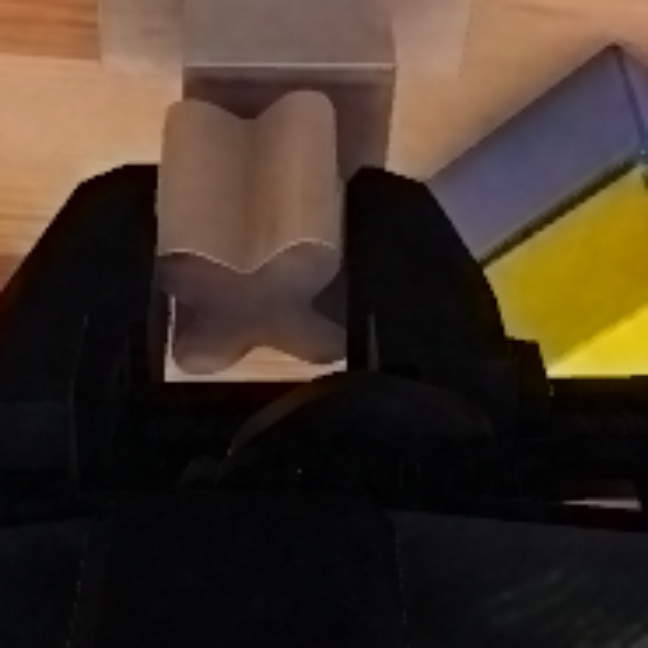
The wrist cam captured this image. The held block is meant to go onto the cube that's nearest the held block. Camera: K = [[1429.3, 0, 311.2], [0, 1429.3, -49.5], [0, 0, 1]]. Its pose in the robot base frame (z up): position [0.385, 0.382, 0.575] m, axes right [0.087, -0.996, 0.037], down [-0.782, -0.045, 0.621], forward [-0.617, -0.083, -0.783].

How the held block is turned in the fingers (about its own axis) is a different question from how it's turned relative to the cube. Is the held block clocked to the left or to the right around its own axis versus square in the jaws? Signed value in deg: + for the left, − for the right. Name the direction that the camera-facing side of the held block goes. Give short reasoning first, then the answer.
Across its leading end, its midline runs from (173, 163) to (340, 148)
Square in the fingers, that would run from (172, 156) to (340, 154)
So it's rolled about 7° to the left
=> 7
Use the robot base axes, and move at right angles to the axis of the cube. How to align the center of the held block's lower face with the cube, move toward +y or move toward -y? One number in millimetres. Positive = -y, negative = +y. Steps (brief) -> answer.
Move to the right ≈ 4.4 mm, along [0.08, -1.00, 0.00]
Move further from the camera ≈ 0.3 mm, along [-1.00, -0.08, 0.00]
y: 4.4 × -1.0 + 0.3 × -0.08 = -4.4 mm
=> 4.4
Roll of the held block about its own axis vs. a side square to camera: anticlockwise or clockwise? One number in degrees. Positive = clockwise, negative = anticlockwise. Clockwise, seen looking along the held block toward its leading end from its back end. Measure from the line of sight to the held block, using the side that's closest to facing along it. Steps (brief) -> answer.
Across its leading end, its midline runs from (173, 163) to (340, 148)
Square to the camera, that would run from (172, 155) to (340, 156)
So it's rolled about 8° anticlockwise
=> -8
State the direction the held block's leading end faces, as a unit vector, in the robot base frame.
[-0.04, -0.02, -1.00]
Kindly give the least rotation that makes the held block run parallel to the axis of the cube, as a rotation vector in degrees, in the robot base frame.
[1, -2, 0]
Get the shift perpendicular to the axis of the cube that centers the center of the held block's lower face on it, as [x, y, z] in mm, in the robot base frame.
[0.0, -4.4, 0.0]
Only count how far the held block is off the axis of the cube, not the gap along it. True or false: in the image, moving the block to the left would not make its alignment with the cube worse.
False
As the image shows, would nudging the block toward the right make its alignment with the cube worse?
No
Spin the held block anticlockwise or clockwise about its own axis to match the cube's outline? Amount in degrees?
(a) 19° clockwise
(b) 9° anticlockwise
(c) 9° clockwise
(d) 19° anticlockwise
c
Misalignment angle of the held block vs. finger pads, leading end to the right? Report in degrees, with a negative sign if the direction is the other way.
0
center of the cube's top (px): (287, 140)
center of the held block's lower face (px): (256, 155)
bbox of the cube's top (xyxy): [180, 64, 400, 209]
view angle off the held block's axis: 44°
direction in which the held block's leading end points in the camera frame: [-0.02, -0.59, 0.81]
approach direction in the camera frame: [-0.04, -0.62, 0.78]
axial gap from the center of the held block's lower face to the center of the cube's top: 3.3 mm
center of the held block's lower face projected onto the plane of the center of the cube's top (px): (256, 139)
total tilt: 2°
